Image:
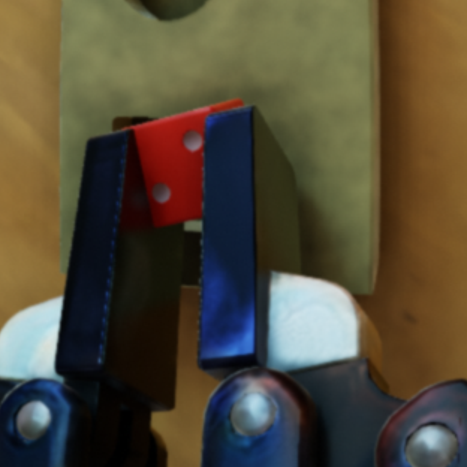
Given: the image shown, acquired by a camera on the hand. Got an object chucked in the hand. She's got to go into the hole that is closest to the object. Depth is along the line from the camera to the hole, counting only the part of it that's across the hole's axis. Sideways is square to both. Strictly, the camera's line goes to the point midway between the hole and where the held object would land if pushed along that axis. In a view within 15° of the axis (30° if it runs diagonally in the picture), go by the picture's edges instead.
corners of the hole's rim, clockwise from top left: (112, 116), (221, 118), (220, 232), (112, 225)
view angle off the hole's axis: 19.1°
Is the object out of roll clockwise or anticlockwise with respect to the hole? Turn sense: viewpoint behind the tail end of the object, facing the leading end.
anticlockwise
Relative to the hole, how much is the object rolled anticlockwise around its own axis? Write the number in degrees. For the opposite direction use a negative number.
15.3
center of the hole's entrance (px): (165, 174)
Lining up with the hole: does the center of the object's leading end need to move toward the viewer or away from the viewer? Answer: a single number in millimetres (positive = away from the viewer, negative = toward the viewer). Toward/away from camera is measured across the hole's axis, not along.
9.2
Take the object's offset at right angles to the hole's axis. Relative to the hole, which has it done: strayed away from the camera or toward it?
toward
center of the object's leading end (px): (211, 154)
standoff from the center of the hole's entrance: 2.1 mm
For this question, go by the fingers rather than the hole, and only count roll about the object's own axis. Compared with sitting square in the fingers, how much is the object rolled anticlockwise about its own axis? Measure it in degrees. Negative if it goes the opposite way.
3.5
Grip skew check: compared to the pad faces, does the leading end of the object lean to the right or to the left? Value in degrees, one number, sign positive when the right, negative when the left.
1.1
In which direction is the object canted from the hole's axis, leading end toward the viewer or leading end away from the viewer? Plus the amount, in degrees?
toward, 4.5°
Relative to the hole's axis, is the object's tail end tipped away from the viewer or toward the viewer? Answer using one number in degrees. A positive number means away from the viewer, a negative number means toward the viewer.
4.5
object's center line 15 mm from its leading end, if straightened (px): (184, 164)
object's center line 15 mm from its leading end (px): (178, 169)
